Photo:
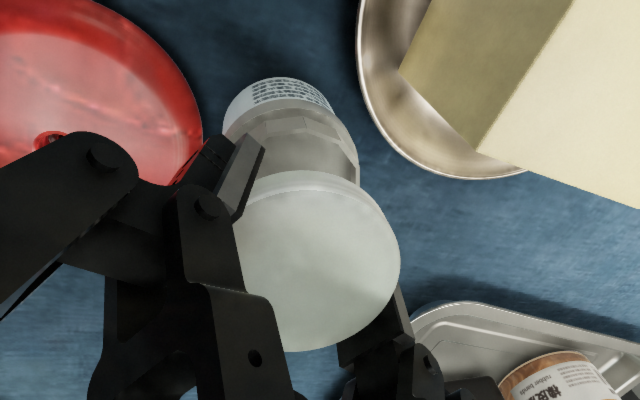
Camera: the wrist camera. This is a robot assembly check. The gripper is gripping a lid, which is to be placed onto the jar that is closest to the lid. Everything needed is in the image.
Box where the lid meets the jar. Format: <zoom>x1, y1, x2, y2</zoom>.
<zoom>170, 60, 500, 390</zoom>
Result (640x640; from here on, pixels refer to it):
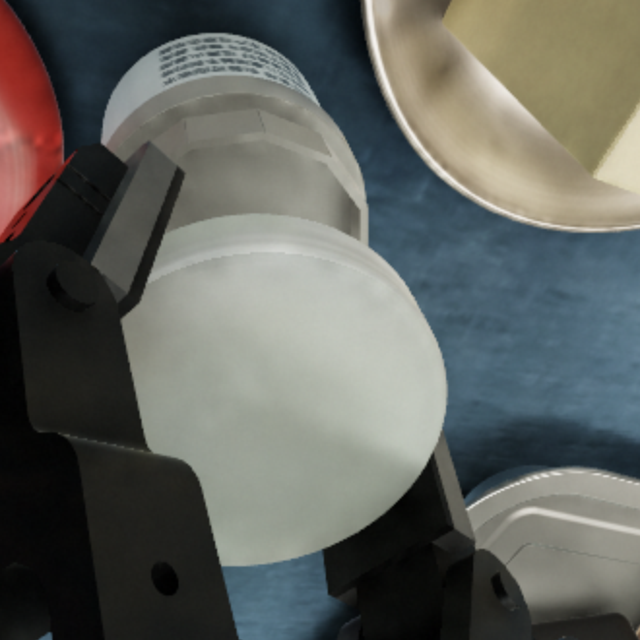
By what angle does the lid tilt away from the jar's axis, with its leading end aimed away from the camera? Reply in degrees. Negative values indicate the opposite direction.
7
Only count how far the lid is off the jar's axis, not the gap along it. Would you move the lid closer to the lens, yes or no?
Yes
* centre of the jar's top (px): [240, 255]
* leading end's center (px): [249, 379]
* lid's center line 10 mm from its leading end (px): [256, 423]
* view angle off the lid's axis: 36°
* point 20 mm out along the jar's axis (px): [257, 328]
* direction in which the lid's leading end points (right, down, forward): [-0.14, -0.47, 0.87]
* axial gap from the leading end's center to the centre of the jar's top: 28 mm
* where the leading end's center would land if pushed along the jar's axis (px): [226, 267]
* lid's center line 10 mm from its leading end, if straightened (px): [259, 430]
